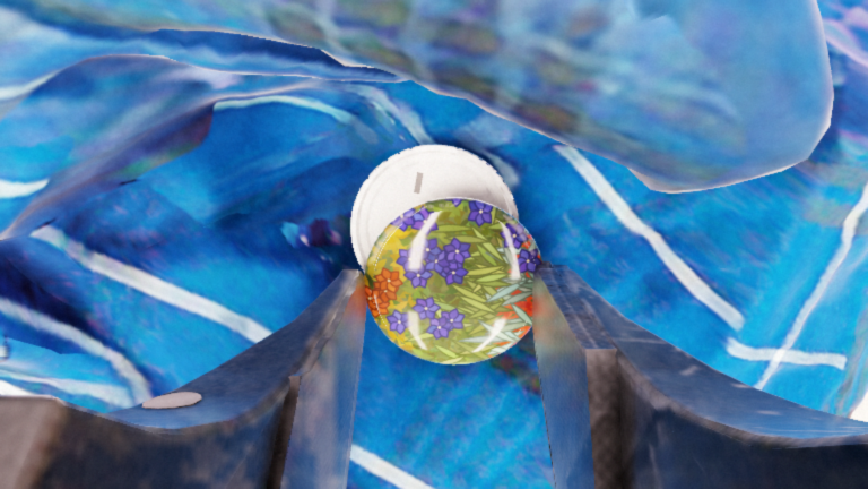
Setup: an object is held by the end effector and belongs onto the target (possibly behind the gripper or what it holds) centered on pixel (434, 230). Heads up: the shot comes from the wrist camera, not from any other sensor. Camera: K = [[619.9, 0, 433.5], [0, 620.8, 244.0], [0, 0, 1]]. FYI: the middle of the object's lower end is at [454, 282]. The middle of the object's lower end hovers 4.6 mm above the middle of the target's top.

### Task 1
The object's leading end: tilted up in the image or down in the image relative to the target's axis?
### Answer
up
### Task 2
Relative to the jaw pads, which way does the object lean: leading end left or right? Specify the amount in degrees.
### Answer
0°
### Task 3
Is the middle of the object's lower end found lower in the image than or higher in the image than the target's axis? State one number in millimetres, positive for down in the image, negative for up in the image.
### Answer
12
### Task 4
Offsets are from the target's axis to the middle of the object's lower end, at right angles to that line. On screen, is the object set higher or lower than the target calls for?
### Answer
lower
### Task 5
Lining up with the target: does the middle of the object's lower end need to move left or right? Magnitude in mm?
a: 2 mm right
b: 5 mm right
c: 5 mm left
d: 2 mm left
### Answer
c
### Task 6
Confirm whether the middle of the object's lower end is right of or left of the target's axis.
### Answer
right
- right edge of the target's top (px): [520, 231]
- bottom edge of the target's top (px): [434, 312]
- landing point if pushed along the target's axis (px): [455, 277]
